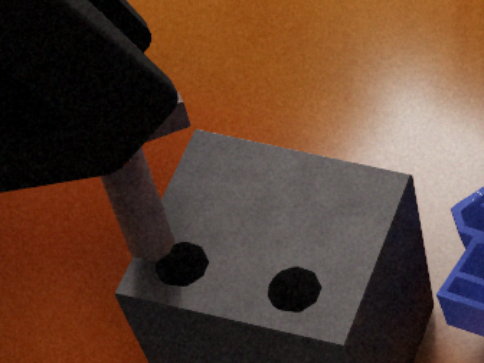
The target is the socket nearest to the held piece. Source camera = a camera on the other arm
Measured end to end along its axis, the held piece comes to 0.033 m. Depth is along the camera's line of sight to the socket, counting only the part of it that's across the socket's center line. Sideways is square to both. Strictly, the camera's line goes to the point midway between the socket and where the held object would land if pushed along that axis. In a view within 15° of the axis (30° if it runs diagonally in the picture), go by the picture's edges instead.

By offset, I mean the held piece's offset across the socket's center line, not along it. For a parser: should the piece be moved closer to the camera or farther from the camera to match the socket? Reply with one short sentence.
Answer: It should be moved closer to the camera.

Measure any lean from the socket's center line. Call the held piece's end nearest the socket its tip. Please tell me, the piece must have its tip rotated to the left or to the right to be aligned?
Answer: To the right.

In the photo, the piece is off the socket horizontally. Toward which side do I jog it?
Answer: The right side

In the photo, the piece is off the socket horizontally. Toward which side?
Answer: The left side

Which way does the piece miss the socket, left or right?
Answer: left
